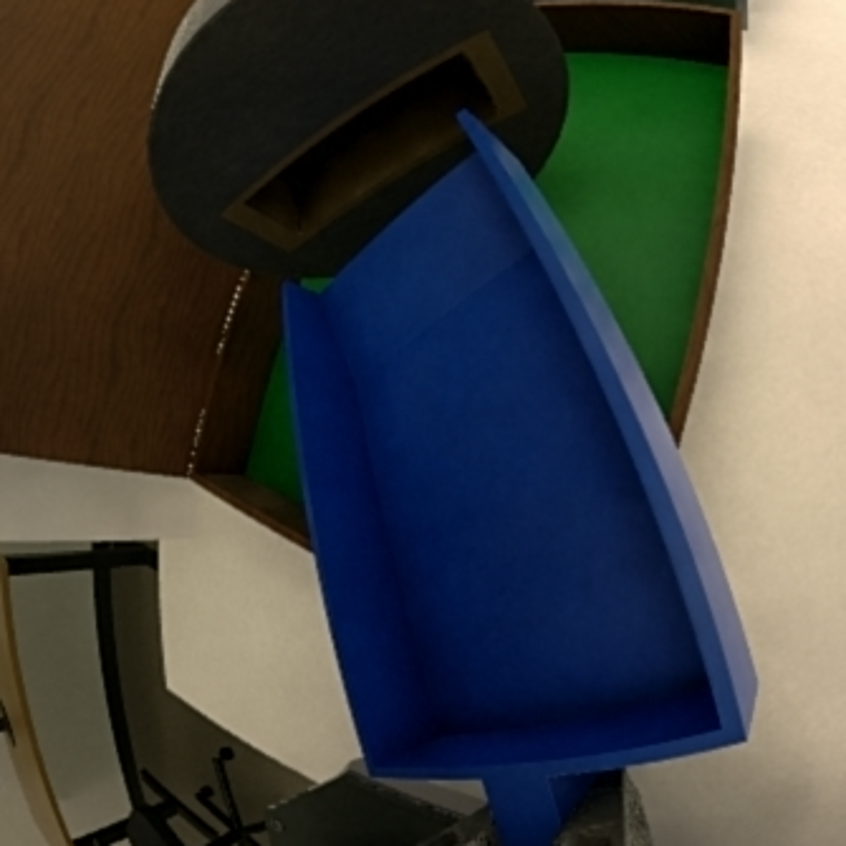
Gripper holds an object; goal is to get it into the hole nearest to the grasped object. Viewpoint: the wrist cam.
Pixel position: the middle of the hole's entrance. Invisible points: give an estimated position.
[369, 150]
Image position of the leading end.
[392, 221]
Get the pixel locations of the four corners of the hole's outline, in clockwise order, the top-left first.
[243, 203], [464, 50], [501, 112], [301, 237]
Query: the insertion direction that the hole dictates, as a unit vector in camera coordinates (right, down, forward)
[-0.31, -0.93, 0.17]
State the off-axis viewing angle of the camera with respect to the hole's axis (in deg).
39°
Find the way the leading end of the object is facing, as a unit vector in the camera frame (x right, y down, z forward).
[-0.27, -0.90, 0.33]
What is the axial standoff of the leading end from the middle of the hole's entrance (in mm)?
24.0 mm
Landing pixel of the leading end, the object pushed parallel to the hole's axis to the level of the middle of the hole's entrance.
[375, 172]
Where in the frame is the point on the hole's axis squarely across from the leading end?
[385, 198]
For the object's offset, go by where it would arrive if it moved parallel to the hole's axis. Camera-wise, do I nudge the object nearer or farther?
nearer
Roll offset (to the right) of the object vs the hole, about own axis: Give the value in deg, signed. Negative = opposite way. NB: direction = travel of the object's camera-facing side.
-11
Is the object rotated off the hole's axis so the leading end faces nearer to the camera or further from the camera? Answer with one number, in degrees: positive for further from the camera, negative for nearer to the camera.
9
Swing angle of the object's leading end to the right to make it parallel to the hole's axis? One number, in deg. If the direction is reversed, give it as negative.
-1
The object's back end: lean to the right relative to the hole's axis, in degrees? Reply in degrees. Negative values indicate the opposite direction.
-1
